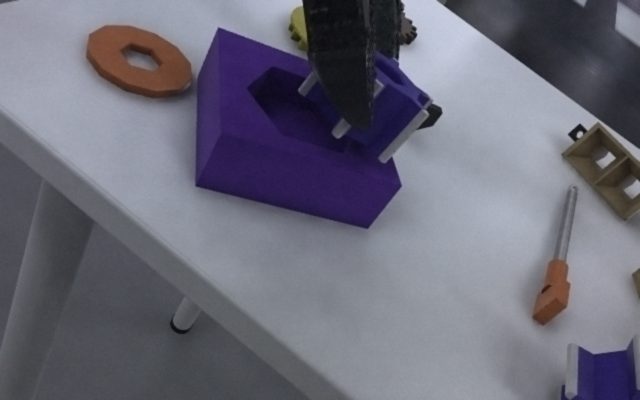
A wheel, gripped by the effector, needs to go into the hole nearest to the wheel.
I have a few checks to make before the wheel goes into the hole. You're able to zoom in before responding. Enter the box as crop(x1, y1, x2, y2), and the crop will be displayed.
crop(210, 0, 530, 320)
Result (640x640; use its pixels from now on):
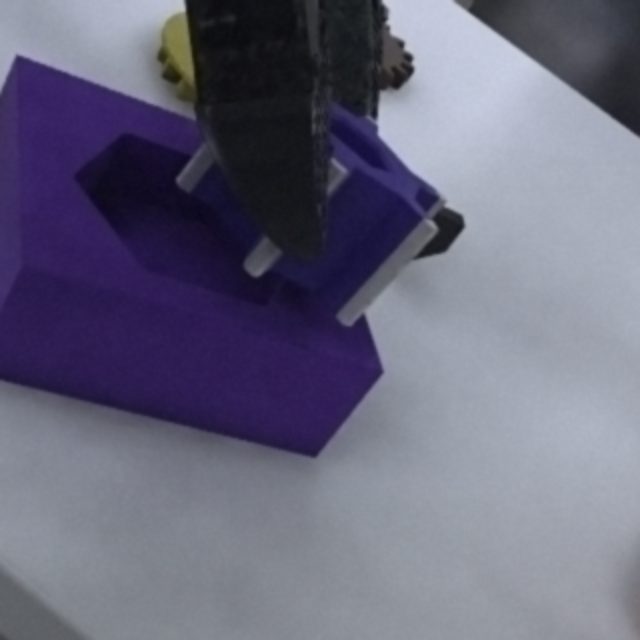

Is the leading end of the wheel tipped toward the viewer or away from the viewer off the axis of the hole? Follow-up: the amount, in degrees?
10° toward

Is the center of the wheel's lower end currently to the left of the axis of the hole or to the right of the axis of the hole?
Right

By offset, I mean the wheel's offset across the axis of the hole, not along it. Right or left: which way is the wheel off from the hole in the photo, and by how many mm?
Right, 24 mm

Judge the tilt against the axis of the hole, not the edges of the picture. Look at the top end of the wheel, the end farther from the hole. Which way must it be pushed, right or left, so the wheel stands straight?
Left

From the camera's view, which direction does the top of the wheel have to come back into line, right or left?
Left

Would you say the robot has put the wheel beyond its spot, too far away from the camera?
No

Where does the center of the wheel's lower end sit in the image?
[275, 238]

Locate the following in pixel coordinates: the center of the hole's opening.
[192, 215]

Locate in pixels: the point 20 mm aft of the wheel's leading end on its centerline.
[318, 186]

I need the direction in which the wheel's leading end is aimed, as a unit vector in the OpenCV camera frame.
[-0.59, 0.67, 0.45]

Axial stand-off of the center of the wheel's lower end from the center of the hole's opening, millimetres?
9 mm

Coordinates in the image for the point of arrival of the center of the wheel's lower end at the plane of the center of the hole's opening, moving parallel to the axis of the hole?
[260, 261]

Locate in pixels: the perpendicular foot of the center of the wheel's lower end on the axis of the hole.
[207, 191]
